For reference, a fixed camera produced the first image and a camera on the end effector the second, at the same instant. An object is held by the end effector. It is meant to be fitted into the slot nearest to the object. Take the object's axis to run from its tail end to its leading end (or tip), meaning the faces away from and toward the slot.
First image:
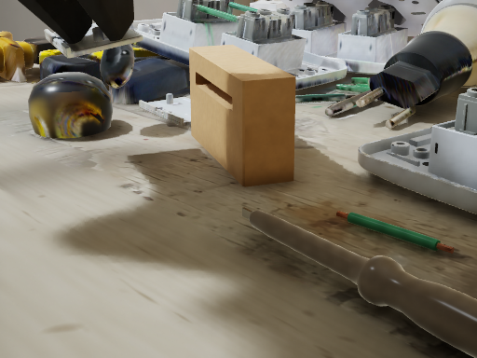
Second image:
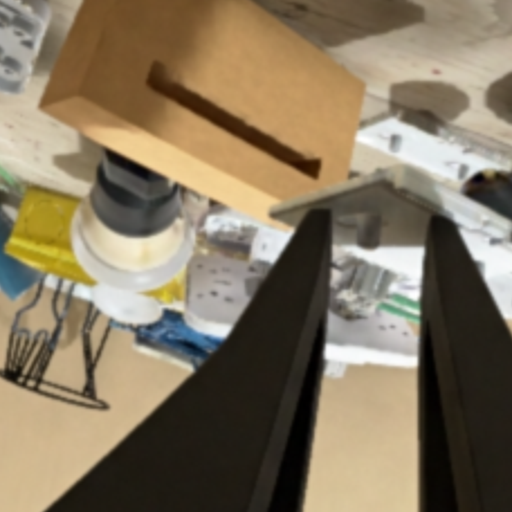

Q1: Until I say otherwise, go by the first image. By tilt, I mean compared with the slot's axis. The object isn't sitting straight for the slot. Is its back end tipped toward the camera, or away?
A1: Toward
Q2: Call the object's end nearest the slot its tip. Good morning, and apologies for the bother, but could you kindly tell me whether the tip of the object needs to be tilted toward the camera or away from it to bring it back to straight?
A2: Toward
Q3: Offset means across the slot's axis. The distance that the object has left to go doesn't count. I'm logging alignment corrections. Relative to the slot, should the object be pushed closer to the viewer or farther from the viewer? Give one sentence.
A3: It should be pushed closer to the viewer.
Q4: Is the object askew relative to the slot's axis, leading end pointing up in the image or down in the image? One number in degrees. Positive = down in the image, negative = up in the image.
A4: -9
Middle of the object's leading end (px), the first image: (127, 29)
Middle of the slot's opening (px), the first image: (212, 90)
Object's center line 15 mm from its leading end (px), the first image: (87, 37)
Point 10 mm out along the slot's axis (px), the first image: (187, 92)
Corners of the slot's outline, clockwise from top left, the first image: (195, 71), (232, 97), (232, 112), (195, 84)
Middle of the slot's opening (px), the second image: (242, 126)
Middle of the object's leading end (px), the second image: (363, 253)
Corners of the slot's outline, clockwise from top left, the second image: (153, 58), (322, 158), (317, 181), (144, 84)
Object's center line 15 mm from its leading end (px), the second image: (434, 236)
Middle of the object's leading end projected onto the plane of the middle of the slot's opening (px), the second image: (251, 251)
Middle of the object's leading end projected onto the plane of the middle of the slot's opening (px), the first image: (203, 24)
